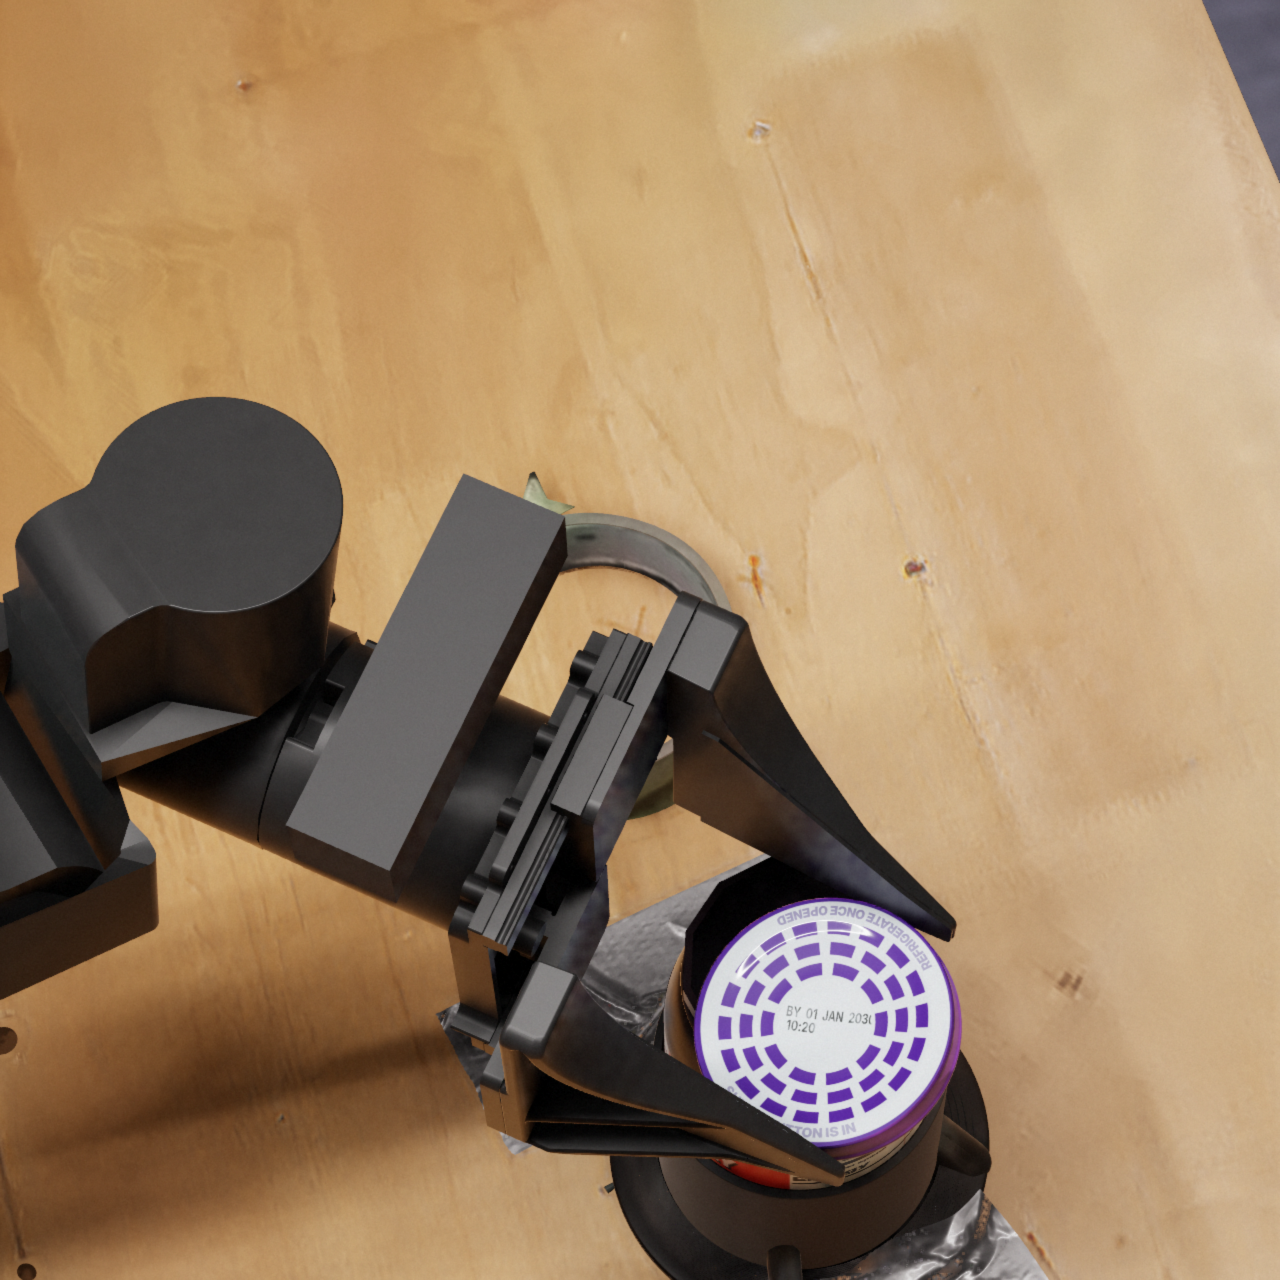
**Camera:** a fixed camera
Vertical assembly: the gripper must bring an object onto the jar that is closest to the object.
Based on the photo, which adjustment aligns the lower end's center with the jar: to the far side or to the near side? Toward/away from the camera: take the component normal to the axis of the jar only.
Far side

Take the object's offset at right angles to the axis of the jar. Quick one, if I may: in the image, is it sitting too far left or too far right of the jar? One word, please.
right

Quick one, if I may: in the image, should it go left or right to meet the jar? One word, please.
left

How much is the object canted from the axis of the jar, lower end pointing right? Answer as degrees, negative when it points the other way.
10

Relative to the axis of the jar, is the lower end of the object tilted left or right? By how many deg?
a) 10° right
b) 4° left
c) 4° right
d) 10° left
a

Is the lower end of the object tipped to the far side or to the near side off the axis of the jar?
Far side

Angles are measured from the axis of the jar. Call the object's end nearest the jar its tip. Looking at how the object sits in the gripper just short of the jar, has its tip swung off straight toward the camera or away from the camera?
Its tip has swung 2° away from the camera.

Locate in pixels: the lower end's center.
(829, 1033)

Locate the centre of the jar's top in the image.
(800, 963)

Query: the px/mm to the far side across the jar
3.7

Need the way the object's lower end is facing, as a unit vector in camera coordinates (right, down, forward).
[0.21, 0.40, 0.89]

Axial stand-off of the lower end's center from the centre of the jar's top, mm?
10.7 mm

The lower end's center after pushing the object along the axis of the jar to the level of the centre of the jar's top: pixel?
(829, 1048)

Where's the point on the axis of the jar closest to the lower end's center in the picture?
(799, 947)
